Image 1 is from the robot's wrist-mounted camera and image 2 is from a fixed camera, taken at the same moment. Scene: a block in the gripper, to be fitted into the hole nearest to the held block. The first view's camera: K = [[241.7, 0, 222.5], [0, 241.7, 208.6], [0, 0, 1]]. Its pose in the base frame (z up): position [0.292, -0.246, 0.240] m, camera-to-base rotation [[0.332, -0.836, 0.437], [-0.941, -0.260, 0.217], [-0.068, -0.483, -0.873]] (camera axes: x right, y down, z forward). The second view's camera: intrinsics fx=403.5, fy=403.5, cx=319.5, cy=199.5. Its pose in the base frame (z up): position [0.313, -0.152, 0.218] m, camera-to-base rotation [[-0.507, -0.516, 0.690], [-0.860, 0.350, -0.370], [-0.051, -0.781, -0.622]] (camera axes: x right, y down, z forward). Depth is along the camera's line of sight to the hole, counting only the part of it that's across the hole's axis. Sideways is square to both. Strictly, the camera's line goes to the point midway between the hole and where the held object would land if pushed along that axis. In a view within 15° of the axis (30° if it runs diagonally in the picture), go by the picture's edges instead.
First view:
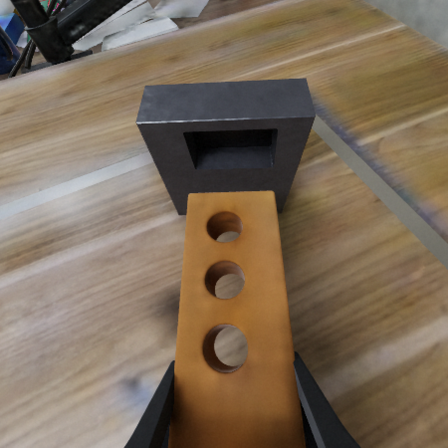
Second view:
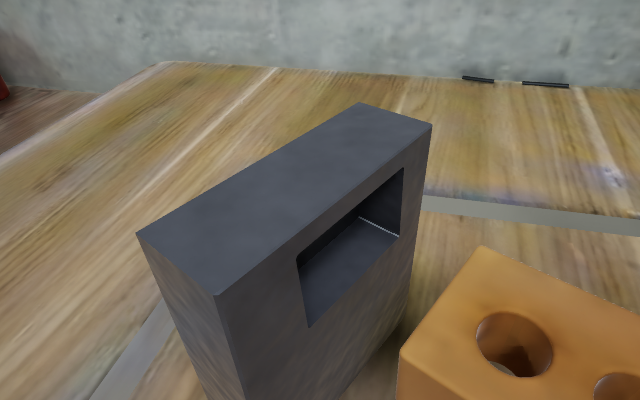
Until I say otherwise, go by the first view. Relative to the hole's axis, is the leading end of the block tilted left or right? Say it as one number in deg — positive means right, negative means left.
0.2
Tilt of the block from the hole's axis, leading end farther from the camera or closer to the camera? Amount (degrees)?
Closer, 0.7 degrees
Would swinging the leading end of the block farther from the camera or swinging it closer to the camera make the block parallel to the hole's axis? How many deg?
Farther, 0.7 degrees
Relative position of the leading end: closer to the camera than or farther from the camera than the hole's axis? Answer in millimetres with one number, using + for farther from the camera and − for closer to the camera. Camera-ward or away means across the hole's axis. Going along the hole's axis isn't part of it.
13
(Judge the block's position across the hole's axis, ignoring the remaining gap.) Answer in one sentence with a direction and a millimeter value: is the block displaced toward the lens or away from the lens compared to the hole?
It is displaced 13 mm away from the lens.
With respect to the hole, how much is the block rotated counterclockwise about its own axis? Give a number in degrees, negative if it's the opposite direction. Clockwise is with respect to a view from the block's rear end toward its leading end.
1.1
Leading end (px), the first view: (233, 203)
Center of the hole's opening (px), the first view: (232, 151)
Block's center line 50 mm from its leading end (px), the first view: (234, 285)
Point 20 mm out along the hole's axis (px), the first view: (232, 176)
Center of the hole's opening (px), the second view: (358, 244)
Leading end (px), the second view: (437, 318)
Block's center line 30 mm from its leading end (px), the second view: (536, 376)
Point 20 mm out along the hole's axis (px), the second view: (410, 272)
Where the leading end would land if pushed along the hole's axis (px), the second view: (357, 271)
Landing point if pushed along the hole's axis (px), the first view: (232, 164)
